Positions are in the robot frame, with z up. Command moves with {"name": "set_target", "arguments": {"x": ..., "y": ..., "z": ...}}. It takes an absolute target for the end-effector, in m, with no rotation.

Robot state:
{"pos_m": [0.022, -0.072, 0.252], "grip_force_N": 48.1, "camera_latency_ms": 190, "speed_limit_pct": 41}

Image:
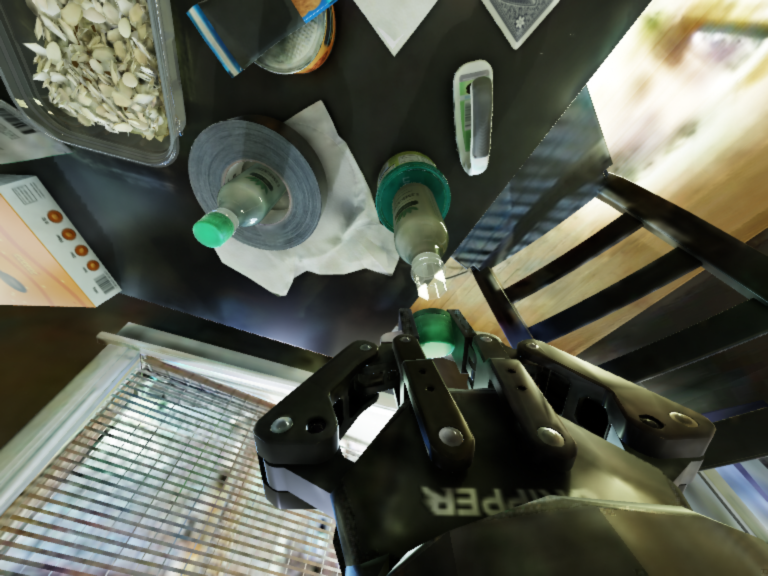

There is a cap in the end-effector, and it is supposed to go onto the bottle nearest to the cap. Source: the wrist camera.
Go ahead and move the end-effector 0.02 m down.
{"name": "set_target", "arguments": {"x": 0.022, "y": -0.072, "z": 0.232}}
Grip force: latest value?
48.1 N
